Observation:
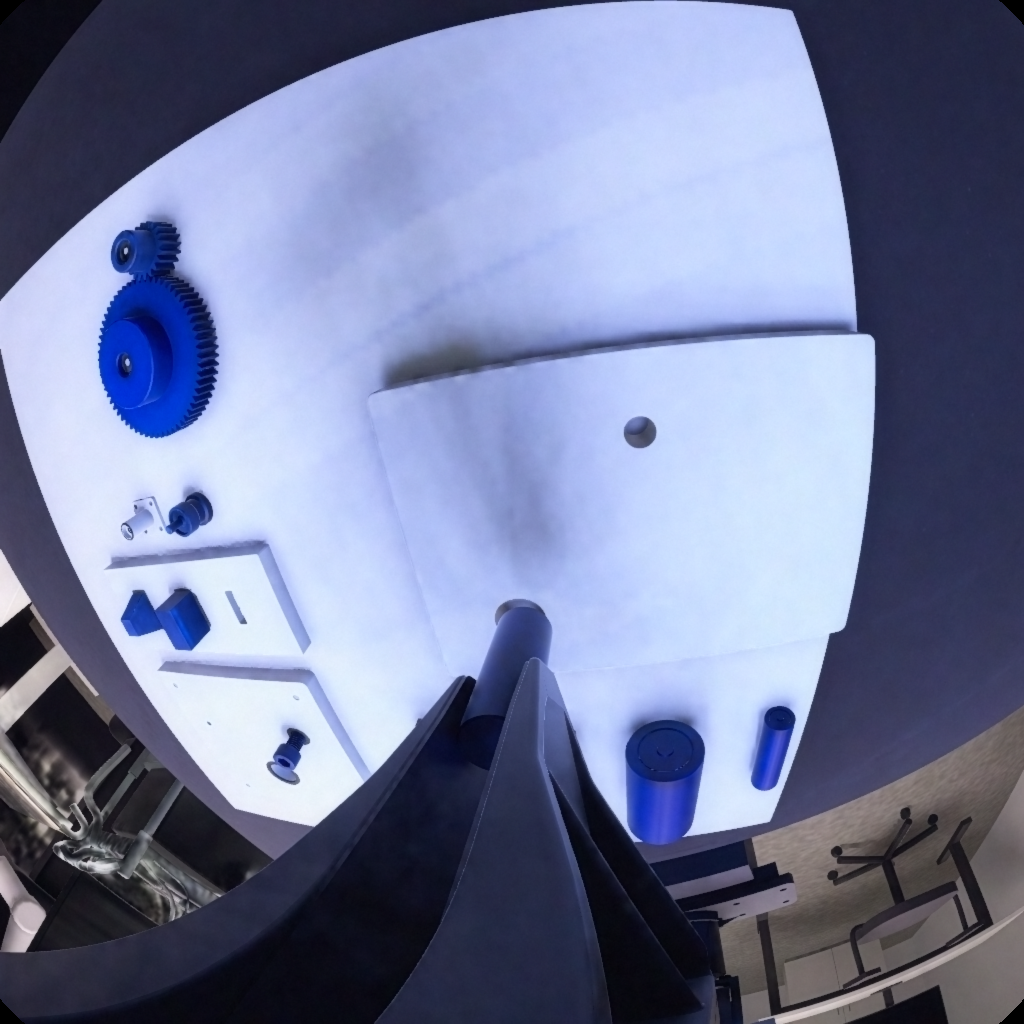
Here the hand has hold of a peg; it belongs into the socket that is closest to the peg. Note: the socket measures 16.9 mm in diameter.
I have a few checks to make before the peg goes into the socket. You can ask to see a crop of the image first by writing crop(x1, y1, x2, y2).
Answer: crop(360, 450, 740, 830)
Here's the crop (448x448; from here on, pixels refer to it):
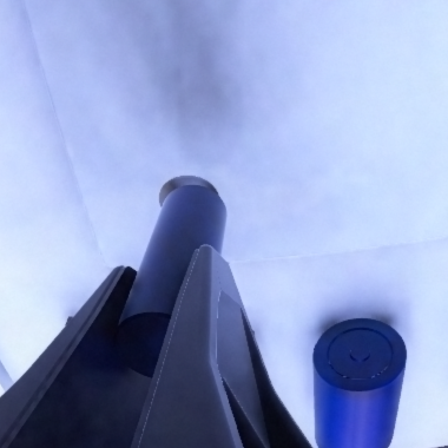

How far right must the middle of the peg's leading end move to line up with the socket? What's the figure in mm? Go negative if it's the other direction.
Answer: -2

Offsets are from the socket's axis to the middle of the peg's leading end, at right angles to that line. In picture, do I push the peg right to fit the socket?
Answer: No

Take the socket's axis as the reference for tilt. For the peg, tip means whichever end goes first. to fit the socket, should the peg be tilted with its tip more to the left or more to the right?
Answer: left

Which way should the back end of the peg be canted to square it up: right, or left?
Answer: It should be canted right.

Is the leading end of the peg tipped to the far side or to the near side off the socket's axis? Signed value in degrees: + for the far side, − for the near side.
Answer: 9

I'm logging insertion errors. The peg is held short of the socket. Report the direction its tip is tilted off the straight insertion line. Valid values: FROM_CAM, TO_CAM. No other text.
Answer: FROM_CAM

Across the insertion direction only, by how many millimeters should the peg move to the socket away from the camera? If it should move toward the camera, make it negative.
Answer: +11 mm

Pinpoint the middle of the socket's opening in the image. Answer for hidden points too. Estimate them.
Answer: (189, 200)

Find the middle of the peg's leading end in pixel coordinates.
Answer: (194, 213)

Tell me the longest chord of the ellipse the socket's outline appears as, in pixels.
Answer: 61 px

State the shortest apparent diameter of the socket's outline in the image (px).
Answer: 47 px

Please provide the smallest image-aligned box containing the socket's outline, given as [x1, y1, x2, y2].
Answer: [159, 175, 219, 223]

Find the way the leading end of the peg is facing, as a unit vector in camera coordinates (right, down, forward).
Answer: [0.14, -0.25, 0.96]

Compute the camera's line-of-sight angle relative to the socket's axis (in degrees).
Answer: 38°

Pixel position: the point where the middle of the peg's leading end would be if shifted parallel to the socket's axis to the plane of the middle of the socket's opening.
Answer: (200, 168)
